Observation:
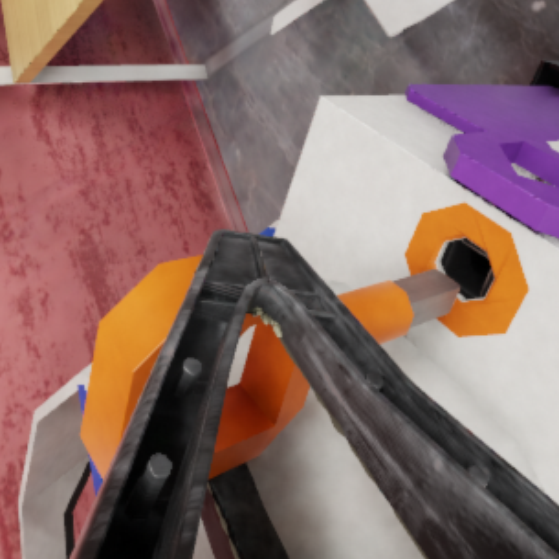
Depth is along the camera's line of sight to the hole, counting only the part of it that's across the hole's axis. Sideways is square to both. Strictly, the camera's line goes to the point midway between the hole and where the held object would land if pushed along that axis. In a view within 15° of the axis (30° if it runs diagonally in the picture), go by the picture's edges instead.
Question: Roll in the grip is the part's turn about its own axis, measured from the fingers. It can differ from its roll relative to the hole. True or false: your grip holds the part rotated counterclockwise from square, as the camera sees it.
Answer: True
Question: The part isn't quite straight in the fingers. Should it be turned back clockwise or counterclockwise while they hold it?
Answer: It should be turned back clockwise, 13.0 degrees.
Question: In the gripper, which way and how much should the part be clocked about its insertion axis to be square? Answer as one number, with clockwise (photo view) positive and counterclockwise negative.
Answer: 13.0°
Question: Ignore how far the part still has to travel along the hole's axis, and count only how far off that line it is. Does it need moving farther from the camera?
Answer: No.
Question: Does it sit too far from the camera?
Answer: Yes.
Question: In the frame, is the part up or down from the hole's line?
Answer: It's down from the line in the frame.
